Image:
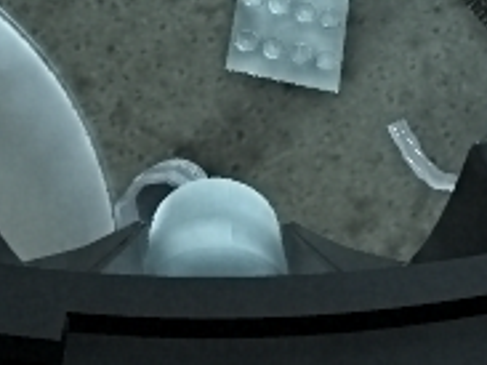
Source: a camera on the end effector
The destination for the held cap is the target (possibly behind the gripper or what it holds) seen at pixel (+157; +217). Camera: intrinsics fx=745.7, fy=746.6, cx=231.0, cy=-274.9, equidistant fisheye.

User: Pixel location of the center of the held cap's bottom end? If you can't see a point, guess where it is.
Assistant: (214, 230)

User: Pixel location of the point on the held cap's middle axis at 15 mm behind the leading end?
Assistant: (215, 254)

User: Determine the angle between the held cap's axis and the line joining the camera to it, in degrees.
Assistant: 21.7

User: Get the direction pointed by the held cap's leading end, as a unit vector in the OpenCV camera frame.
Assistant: [-0.02, 0.29, 0.96]

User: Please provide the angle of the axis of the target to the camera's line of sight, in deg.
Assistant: 7.5

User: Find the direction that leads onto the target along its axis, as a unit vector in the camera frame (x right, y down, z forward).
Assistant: [-0.02, 0.52, 0.85]

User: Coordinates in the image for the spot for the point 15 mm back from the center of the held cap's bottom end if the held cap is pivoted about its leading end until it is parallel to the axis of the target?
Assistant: (214, 238)

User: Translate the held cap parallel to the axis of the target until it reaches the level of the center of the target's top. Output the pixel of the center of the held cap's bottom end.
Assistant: (215, 217)

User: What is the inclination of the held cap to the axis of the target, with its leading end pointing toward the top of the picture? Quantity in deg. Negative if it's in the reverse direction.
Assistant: +14.5

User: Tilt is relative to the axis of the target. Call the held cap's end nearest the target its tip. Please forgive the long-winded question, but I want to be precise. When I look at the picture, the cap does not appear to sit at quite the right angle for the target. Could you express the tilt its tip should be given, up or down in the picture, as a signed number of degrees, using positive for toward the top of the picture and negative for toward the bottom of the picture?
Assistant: -14.5°

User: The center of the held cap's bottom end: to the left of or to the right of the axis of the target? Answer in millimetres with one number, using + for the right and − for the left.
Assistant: +15.9

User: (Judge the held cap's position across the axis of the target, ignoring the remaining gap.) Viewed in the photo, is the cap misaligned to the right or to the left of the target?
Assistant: Right

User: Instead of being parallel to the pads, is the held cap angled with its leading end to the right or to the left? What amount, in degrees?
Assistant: 0.1° left
